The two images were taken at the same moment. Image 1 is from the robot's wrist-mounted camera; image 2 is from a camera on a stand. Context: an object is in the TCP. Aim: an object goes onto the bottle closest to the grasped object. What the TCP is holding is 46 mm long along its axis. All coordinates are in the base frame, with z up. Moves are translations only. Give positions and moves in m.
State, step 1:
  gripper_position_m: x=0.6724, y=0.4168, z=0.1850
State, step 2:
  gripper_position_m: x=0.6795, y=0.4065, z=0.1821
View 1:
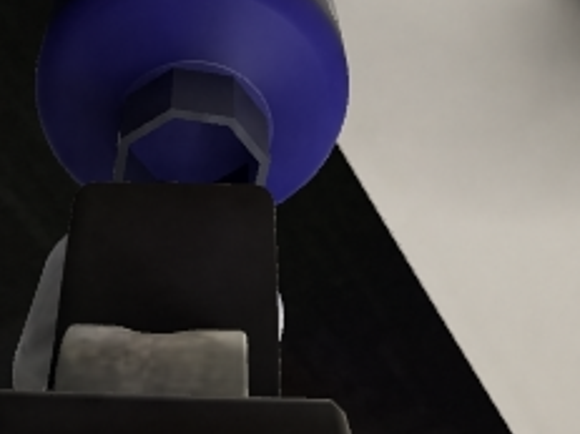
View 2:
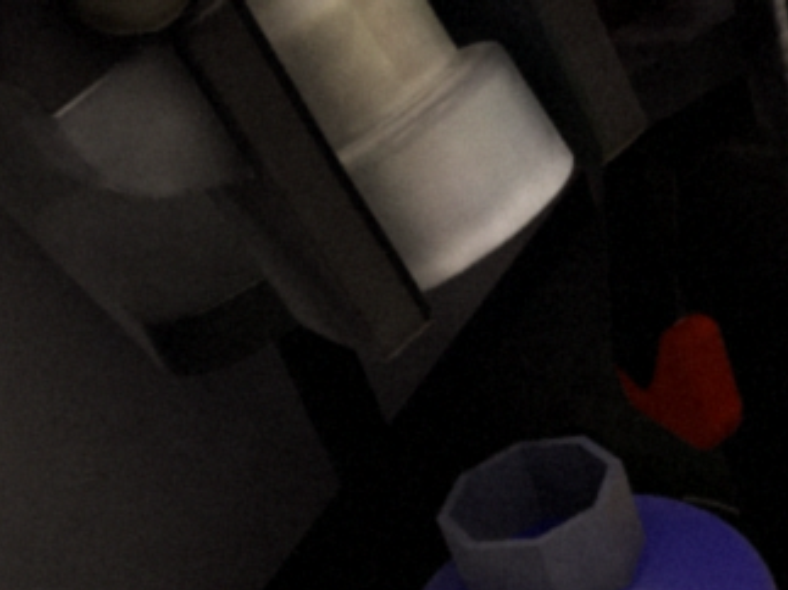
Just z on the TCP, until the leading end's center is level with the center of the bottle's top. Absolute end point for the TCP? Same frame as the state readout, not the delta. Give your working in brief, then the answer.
Now at x=0.6795, y=0.4065, z=0.1821
Move by x=0.0000, y=0.0000, z=-0.0326
x: 0.6795 + 0.0000 = 0.6795
y: 0.4065 + 0.0000 = 0.4065
z: 0.1821 - 0.0326 = 0.1495
Final answer: x=0.6795, y=0.4065, z=0.1495
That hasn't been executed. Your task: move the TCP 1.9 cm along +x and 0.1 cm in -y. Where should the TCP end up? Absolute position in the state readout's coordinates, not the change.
x=0.6985, y=0.4055, z=0.1821
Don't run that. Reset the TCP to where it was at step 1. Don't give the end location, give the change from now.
x=-0.0071, y=0.0103, z=0.0029
